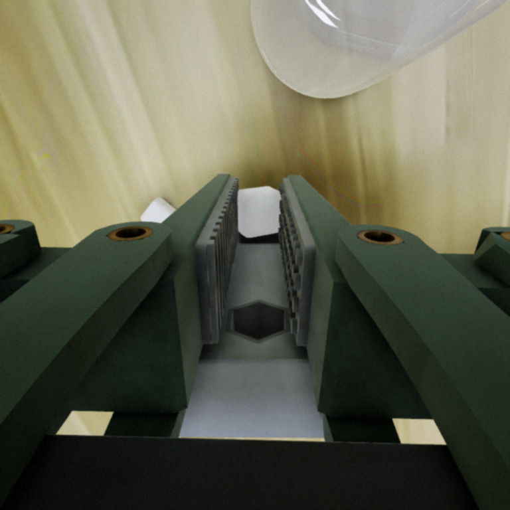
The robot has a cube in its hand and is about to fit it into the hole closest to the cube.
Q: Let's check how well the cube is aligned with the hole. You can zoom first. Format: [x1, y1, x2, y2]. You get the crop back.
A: [200, 160, 300, 260]
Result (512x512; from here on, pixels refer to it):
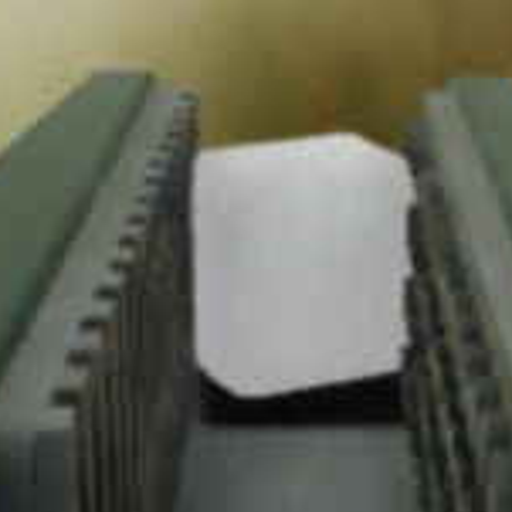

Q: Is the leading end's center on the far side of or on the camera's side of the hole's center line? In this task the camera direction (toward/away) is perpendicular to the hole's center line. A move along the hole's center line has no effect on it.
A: Camera's side

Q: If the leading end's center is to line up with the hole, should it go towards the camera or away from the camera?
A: Away

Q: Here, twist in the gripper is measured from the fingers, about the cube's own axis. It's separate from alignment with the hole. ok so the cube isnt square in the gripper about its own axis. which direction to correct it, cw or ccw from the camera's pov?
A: cw

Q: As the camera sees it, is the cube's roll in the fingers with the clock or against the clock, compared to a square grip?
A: against the clock

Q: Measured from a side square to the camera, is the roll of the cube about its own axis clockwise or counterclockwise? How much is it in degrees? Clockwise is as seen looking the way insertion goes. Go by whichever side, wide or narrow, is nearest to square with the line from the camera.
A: Counterclockwise, 22.6°

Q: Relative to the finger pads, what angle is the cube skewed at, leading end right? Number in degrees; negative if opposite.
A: 2.6

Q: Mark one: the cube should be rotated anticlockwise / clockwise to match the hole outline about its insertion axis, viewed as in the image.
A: clockwise

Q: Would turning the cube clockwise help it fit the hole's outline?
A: Yes.

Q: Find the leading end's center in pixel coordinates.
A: (299, 366)

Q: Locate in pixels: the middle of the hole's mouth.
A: (309, 387)

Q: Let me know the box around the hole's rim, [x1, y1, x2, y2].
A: [187, 353, 430, 426]

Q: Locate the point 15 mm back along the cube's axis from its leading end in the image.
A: (293, 169)

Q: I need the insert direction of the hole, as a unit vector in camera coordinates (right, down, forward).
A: [0.02, 0.91, 0.42]

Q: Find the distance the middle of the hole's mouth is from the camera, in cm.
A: 12.6 cm

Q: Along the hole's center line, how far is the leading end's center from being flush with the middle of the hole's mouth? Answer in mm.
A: 3.0 mm

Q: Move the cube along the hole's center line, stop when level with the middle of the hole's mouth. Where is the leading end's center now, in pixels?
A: (300, 403)

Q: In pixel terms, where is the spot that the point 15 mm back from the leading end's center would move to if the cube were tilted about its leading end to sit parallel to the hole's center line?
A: (295, 169)

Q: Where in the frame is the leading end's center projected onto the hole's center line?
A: (308, 351)
